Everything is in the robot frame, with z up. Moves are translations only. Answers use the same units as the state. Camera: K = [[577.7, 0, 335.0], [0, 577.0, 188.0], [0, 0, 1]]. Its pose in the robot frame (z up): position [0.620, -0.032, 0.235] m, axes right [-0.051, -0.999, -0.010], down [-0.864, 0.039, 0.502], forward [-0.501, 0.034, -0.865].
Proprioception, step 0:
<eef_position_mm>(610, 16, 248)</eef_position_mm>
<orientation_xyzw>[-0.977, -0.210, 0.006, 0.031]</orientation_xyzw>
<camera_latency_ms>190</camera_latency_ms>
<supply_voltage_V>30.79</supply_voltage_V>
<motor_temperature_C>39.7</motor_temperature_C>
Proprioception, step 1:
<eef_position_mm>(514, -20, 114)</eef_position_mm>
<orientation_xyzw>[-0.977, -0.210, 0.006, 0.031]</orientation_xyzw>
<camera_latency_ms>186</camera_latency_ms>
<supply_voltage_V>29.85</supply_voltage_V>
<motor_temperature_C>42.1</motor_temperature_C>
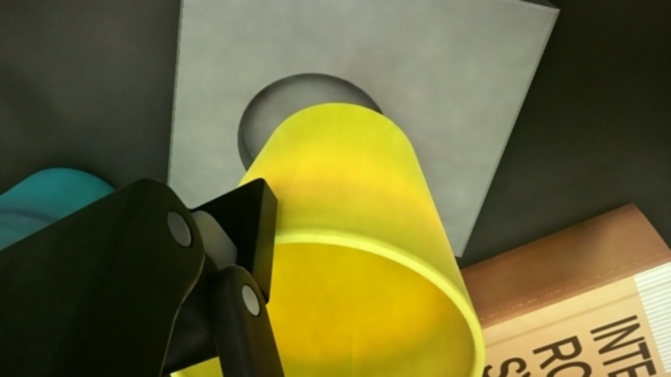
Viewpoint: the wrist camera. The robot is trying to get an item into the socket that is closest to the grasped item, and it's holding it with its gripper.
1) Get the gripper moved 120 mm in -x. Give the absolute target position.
(394, -20, 114)
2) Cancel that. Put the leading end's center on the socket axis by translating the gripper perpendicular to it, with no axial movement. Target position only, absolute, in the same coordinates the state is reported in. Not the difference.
(515, -10, 114)
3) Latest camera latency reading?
186 ms
